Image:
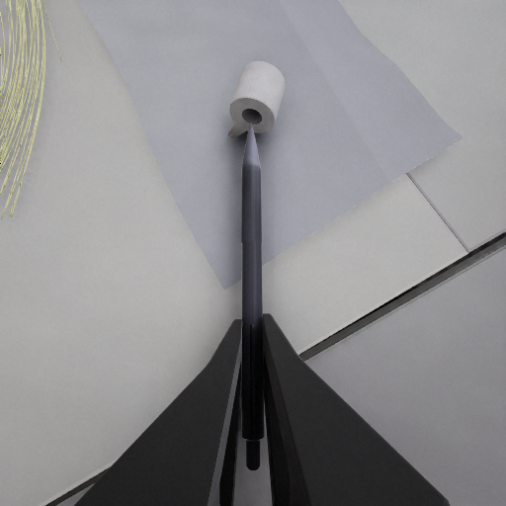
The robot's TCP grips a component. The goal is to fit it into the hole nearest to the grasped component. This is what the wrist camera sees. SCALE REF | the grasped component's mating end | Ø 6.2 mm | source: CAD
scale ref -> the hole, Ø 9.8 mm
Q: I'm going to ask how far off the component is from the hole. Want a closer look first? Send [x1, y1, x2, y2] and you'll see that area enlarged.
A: [190, 80, 290, 180]
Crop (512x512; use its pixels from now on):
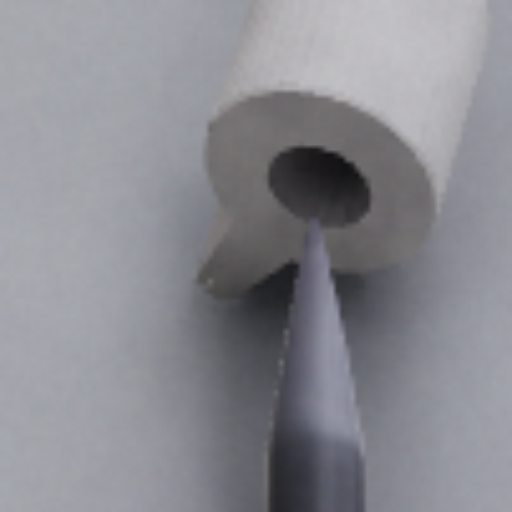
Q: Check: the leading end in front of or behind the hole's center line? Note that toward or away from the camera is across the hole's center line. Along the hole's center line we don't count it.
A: behind
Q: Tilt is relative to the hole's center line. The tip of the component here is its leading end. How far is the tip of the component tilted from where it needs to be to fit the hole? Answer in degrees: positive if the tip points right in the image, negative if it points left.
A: -15°
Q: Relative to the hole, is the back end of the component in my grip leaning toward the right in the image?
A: Yes
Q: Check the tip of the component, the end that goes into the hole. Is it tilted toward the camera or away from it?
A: Away from it
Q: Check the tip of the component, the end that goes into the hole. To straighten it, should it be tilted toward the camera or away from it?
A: Toward the camera
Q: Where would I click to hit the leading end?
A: [313, 219]
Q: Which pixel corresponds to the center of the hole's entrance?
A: [319, 188]
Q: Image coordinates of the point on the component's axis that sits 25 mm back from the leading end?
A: [315, 457]
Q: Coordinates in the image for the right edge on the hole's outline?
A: [370, 207]
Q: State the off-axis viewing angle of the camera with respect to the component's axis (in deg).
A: 50°
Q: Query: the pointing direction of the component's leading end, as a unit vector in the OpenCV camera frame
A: [-0.01, -0.96, 0.27]
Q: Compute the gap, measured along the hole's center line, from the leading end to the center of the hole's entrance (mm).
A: 2 mm
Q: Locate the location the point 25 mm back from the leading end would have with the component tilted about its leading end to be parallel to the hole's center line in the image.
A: [241, 449]
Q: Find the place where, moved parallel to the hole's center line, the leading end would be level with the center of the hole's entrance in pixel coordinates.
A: [318, 203]
